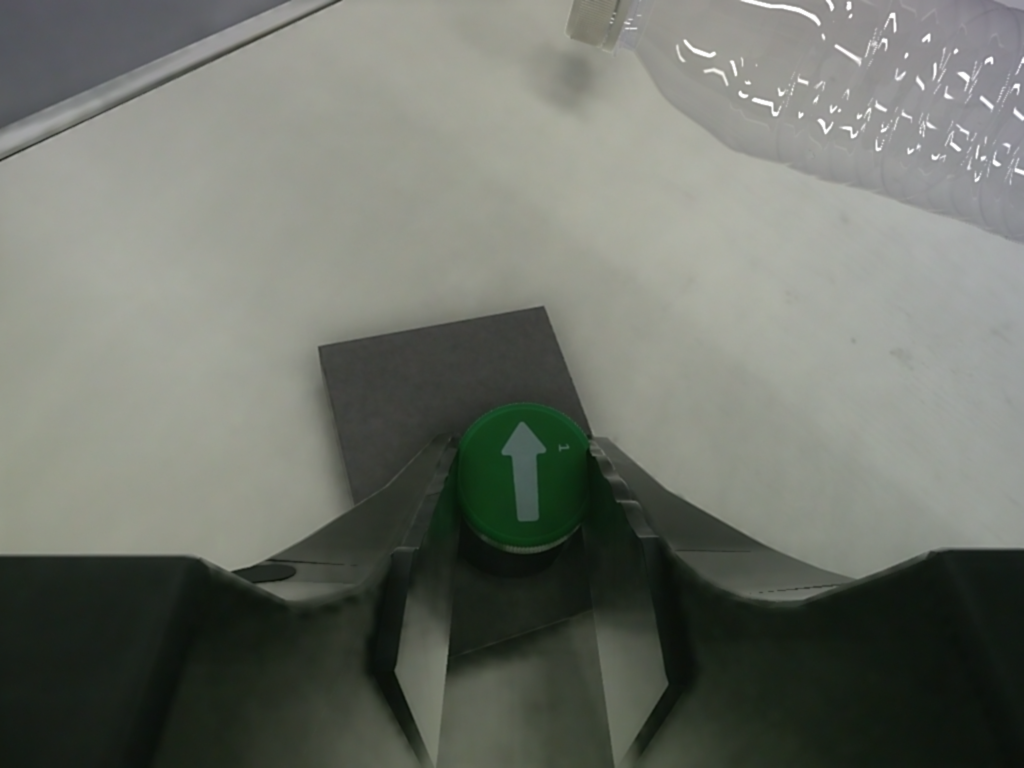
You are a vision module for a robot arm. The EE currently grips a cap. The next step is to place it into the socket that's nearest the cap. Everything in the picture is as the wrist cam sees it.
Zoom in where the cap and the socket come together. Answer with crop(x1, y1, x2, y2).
crop(380, 370, 630, 620)
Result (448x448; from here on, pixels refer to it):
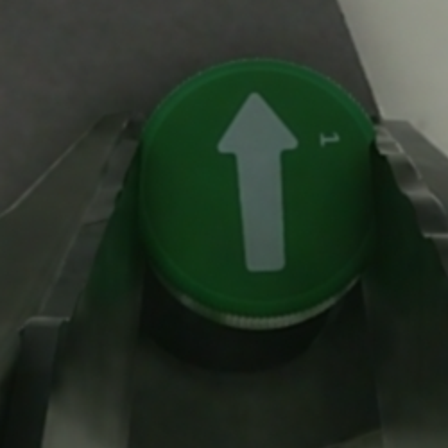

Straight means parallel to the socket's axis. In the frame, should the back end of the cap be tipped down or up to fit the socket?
up

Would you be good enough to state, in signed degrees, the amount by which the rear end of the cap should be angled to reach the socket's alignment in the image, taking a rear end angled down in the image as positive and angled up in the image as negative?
-7°

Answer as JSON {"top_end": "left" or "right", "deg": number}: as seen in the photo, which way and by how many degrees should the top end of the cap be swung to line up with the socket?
{"top_end": "right", "deg": 11}

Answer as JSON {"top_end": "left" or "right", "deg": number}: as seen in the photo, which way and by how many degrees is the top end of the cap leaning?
{"top_end": "left", "deg": 11}

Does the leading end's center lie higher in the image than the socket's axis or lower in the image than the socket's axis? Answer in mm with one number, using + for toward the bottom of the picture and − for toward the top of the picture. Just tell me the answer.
-2.8

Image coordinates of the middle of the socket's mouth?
(233, 245)

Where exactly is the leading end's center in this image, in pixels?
(257, 202)

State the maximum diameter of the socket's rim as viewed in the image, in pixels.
250 px

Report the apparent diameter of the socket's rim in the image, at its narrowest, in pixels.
237 px

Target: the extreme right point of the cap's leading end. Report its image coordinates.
(381, 205)

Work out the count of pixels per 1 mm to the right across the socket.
7.7

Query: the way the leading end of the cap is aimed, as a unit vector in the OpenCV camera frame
[-0.01, 0.32, 0.95]

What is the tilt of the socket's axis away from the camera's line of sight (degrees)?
18°

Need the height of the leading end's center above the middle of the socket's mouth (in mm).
10.1 mm

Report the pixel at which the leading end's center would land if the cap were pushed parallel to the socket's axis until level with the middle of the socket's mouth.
(241, 225)

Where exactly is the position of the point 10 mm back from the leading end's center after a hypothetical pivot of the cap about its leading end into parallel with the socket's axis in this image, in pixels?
(275, 176)

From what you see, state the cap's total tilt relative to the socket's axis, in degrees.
13°
